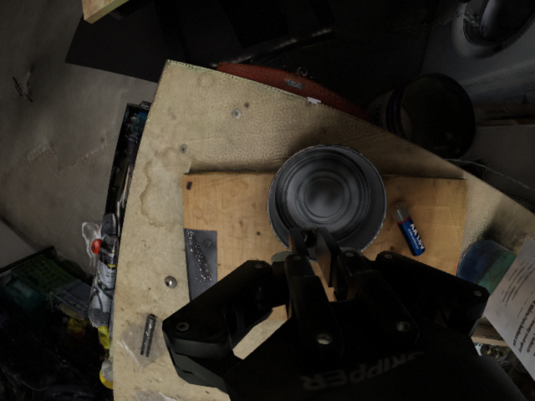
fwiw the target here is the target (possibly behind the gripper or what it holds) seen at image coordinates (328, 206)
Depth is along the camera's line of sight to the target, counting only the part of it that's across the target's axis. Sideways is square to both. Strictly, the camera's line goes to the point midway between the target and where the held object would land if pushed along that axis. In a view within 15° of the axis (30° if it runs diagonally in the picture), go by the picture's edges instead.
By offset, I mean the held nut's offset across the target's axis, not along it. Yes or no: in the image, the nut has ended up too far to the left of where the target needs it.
Yes

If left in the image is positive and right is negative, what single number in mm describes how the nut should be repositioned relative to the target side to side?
-20.5 mm

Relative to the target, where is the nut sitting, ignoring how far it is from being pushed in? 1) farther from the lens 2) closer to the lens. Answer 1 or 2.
1

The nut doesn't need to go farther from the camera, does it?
No, it doesn't.
